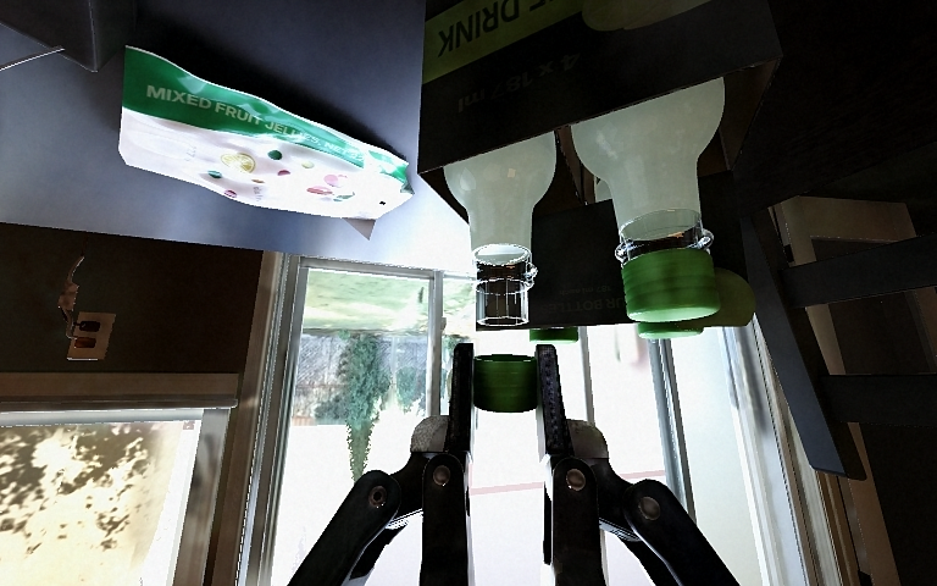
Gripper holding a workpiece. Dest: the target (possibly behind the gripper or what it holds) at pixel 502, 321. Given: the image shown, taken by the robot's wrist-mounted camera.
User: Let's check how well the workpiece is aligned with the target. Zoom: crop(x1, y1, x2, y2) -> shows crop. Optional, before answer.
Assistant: crop(440, 310, 590, 460)
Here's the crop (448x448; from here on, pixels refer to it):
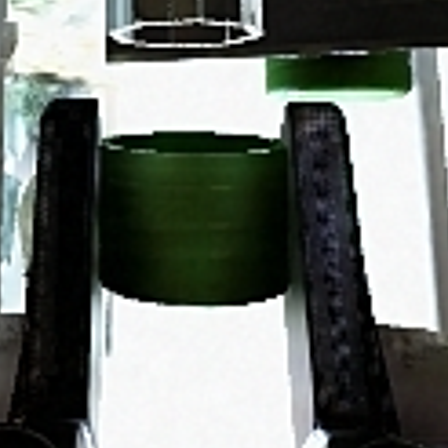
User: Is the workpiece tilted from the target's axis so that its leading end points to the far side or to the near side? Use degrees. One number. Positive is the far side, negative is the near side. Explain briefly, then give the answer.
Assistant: If it were straight, the workpiece would be seen about 86° from end-on
It's seen about 97° from end-on
Its rear end leans 97 - 86 = 11° to the far side, so its leading end points to the near side
Final answer: -11
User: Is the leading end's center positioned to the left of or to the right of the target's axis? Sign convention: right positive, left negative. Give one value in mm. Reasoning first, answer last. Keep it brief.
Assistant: Leading end at (192, 141), target at (185, 34)
Gap along the axis ≈ 13.6 mm
Pushed straight on, it lands at (189, 35)
Its miss has a component of 4.3 px right
Scale that way ≈ 7.73 px/mm
Offset = 4.3 / 7.73 = 0.6 mm
Final answer: +0.6
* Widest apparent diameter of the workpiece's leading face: 202 px
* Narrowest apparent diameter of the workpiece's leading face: 25 px
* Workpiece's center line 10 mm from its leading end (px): (193, 221)
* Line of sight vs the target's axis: 80°
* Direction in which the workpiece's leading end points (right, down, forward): [0.00, -1.00, 0.06]
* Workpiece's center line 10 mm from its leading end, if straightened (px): (194, 223)
